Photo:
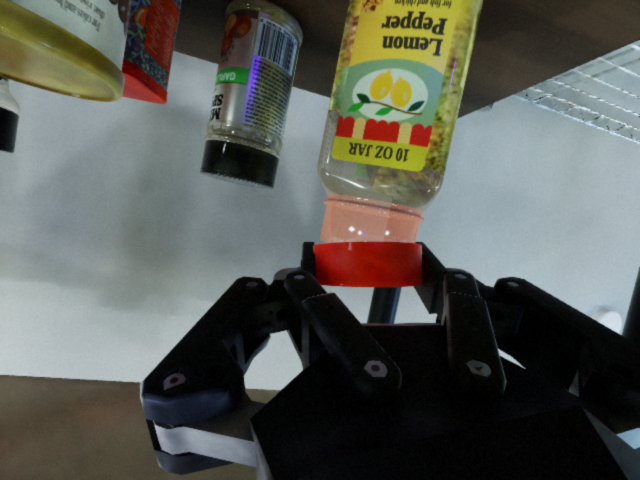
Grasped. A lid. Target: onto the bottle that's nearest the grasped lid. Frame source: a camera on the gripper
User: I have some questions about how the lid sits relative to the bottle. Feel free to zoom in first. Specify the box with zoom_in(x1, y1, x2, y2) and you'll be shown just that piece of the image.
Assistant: zoom_in(290, 120, 480, 310)
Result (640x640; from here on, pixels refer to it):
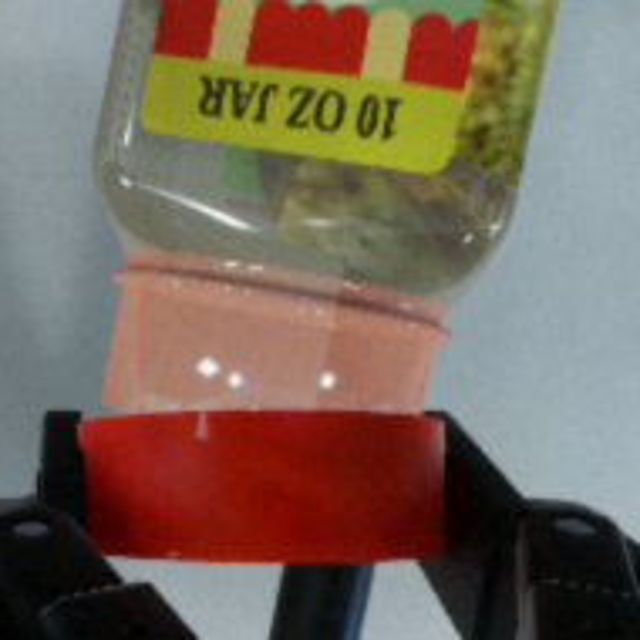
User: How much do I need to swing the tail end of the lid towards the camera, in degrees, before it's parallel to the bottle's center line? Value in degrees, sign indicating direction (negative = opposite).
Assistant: -7.0
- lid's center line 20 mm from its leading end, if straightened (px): [229, 549]
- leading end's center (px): [255, 424]
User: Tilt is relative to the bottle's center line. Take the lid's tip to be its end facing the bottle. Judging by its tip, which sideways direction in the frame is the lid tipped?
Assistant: Left
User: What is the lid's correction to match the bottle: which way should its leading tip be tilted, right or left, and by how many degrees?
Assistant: Right, 12.0 degrees
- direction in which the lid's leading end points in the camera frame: [0.00, -1.00, 0.09]
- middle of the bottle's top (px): [276, 313]
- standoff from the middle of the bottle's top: 17 mm
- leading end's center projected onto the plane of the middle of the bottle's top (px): [278, 313]
